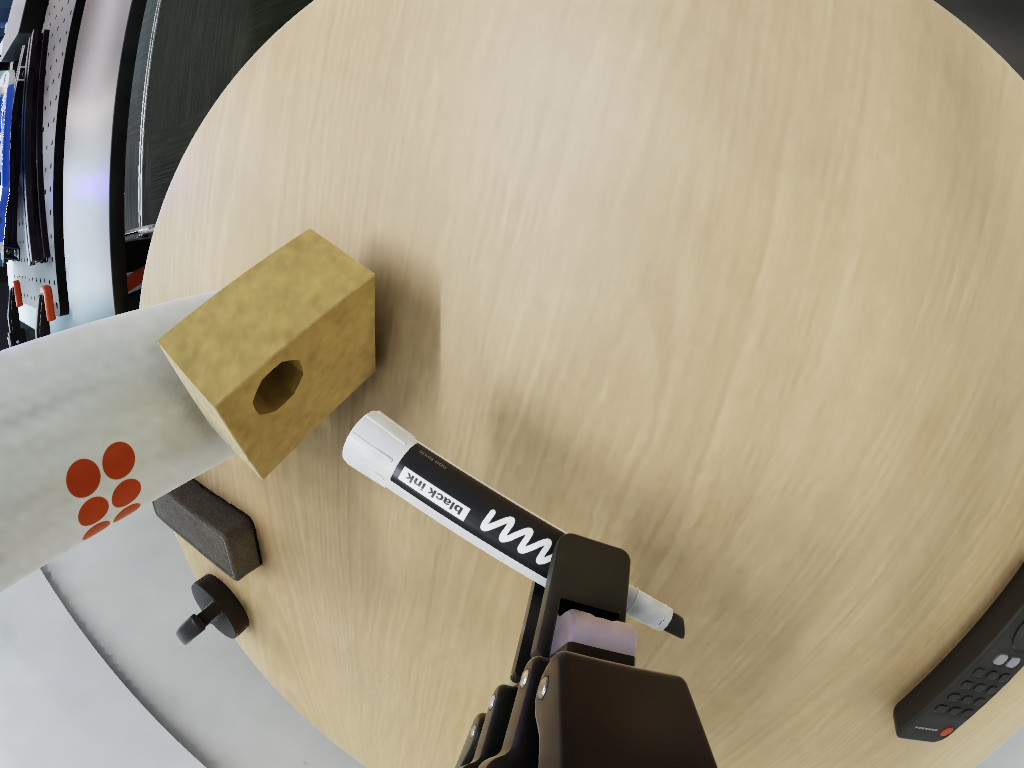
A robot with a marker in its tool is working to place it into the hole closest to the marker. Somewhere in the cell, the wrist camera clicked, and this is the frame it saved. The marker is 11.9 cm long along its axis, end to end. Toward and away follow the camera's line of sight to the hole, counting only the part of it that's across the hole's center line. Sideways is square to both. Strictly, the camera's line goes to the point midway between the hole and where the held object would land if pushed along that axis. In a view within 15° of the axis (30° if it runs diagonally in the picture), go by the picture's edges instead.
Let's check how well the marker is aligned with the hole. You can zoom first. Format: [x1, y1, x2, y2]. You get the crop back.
[200, 230, 570, 600]
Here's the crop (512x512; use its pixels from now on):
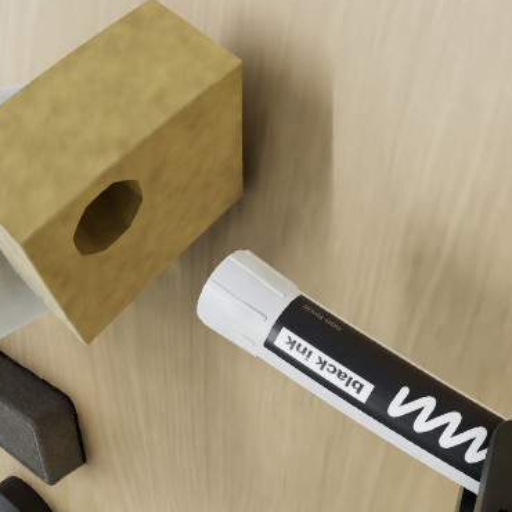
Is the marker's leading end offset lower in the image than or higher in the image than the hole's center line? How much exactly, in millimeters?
Higher, 6.1 mm
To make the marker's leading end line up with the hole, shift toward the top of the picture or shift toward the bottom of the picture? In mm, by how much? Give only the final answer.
Down, 6.1 mm
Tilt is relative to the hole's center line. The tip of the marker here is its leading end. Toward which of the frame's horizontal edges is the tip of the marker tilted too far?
Toward the bottom edge
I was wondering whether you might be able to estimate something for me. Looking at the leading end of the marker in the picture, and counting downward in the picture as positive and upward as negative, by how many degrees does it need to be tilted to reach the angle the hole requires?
-5°
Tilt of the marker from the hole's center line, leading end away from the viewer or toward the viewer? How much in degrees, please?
Away, 3 degrees
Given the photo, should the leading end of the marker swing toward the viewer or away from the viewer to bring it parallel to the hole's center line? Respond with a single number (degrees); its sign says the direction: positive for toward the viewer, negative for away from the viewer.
+3
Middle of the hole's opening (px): (108, 218)
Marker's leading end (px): (222, 284)
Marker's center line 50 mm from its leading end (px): (407, 406)
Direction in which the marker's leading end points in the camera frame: [-0.85, -0.50, 0.16]
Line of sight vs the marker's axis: 69 degrees
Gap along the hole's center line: 35.7 mm
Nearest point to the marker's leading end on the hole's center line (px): (208, 307)
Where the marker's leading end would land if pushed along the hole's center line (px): (121, 195)
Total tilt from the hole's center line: 5 degrees
